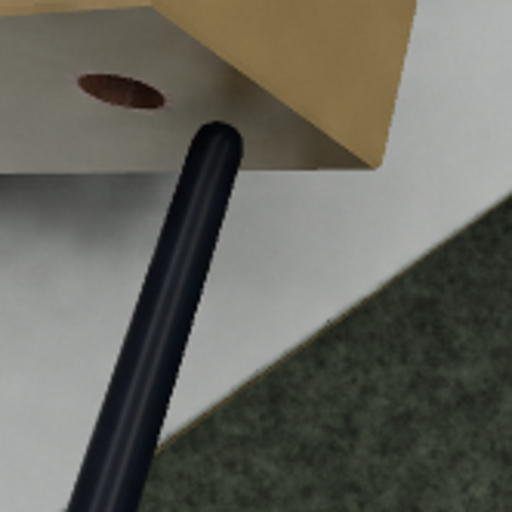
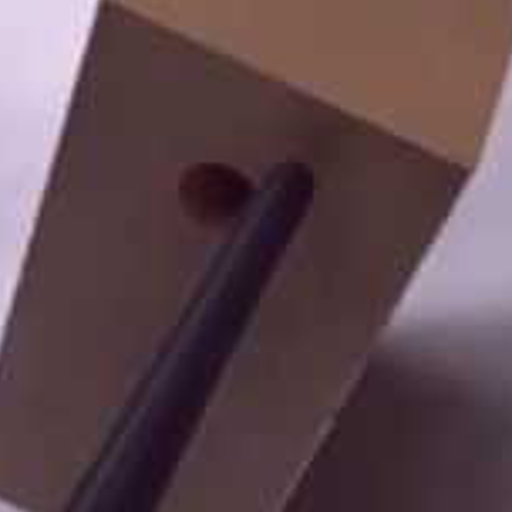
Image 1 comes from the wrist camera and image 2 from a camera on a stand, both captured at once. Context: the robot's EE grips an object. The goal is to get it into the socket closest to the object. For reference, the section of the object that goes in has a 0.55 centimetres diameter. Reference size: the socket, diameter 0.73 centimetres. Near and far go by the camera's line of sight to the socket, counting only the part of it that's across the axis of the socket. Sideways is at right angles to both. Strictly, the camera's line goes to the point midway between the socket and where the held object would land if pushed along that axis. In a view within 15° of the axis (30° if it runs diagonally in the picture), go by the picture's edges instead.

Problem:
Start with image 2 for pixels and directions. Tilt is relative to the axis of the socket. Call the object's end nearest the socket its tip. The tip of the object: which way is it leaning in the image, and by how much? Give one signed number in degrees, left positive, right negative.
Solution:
-2°

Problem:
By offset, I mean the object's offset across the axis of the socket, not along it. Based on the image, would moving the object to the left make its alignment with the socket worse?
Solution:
No

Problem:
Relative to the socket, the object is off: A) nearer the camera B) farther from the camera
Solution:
A

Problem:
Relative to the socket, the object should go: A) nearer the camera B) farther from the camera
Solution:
B

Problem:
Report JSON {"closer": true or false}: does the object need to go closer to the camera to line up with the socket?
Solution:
{"closer": false}

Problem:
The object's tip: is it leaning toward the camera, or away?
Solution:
toward

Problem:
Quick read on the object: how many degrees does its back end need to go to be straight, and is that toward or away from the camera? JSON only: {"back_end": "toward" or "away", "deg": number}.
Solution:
{"back_end": "toward", "deg": 5}
